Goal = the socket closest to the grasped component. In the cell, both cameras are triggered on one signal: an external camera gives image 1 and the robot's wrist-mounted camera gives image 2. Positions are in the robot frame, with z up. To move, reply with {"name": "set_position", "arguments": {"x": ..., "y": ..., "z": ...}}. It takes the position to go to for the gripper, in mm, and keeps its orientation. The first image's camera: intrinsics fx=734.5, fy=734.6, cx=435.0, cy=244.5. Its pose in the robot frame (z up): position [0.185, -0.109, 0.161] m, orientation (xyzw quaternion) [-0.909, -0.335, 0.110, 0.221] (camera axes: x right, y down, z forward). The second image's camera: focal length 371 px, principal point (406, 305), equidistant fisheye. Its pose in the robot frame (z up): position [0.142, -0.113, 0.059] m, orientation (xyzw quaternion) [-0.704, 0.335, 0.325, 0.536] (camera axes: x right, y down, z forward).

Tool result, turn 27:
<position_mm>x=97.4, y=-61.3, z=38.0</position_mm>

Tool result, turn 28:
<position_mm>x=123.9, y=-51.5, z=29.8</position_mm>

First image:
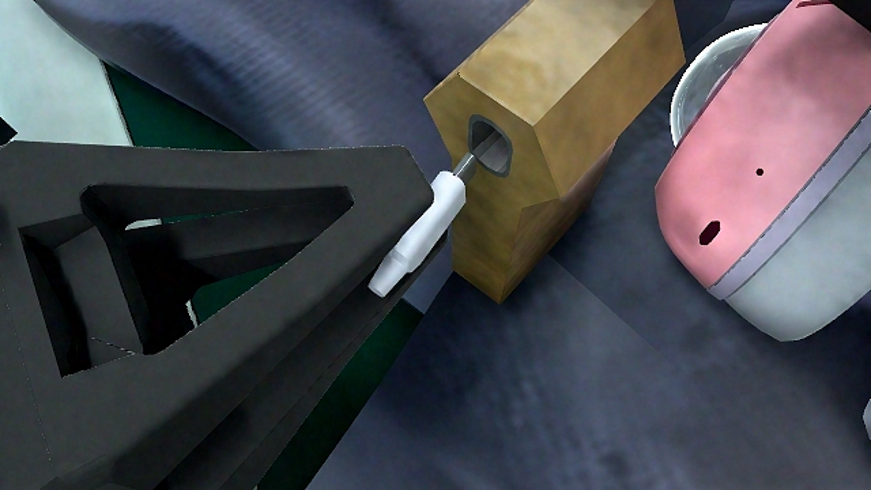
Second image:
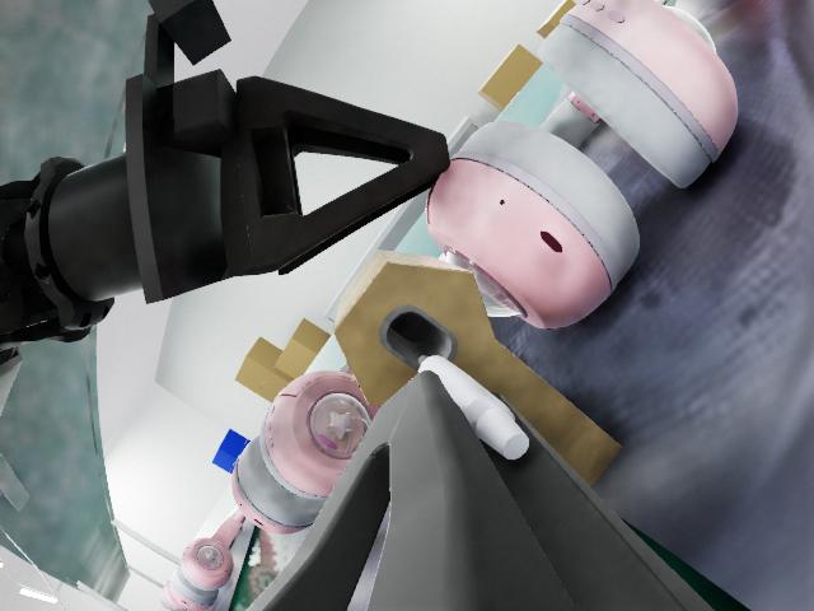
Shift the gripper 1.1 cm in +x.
{"name": "set_position", "arguments": {"x": 134.9, "y": -51.5, "z": 29.8}}
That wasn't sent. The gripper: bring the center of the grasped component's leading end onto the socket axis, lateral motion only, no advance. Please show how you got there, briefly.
Now at x=123.9, y=-51.5, z=29.8
Move by x=2.6, y=0.0, z=5.0
x: 123.9 + 2.6 = 126.5
y: -51.5 + 0.0 = -51.5
z: 29.8 + 5.0 = 34.8
Final answer: {"name": "set_position", "arguments": {"x": 126.5, "y": -51.5, "z": 34.8}}
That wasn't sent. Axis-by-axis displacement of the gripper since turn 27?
x=26.5, y=9.8, z=-8.2
